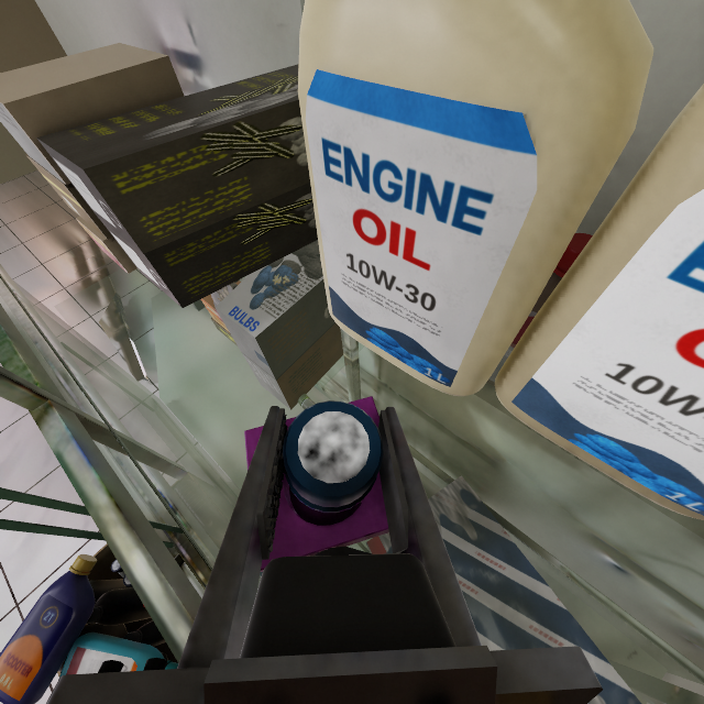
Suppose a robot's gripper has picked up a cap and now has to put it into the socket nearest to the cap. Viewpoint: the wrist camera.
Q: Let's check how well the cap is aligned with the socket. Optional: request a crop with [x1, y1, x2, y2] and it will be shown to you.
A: [220, 370, 430, 580]
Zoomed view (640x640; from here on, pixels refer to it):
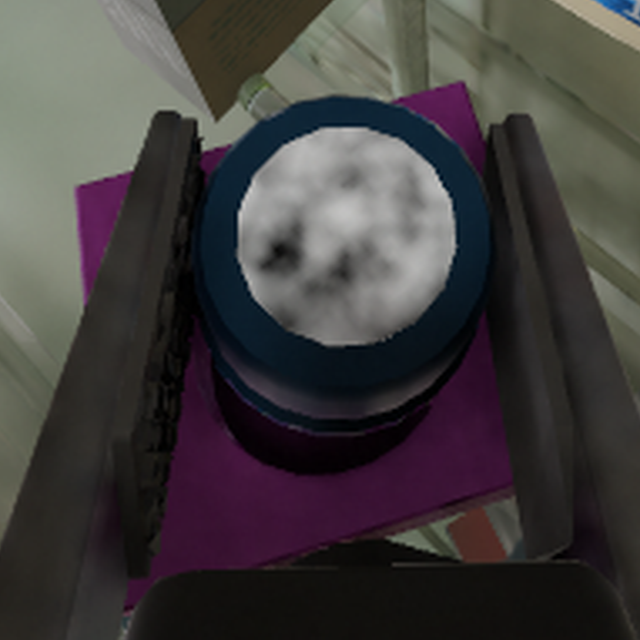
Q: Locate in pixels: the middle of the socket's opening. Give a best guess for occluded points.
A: [322, 326]
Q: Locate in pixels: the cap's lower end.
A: [340, 279]
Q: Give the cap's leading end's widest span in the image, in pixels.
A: 292 px
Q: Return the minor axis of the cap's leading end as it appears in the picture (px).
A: 282 px
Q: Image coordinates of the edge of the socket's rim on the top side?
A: [328, 198]
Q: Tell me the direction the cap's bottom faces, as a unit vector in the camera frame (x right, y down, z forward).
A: [-0.09, 0.54, 0.83]
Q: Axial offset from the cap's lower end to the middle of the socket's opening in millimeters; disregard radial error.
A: Can't tell exactly when looking along the axis: roughly 17 to 36 mm. A look from the side would settle it.
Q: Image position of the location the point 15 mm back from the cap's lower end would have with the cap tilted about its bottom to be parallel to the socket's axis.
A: [329, 248]
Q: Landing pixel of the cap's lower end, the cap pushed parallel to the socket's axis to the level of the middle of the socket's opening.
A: [354, 318]
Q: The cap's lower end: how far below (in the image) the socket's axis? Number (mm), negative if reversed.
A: -1.3
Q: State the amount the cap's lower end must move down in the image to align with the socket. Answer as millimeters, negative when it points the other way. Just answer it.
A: 1.3
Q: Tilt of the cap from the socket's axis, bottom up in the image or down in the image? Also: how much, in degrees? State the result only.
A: Up, 1 degree
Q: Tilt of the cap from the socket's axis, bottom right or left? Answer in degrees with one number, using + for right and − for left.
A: -8
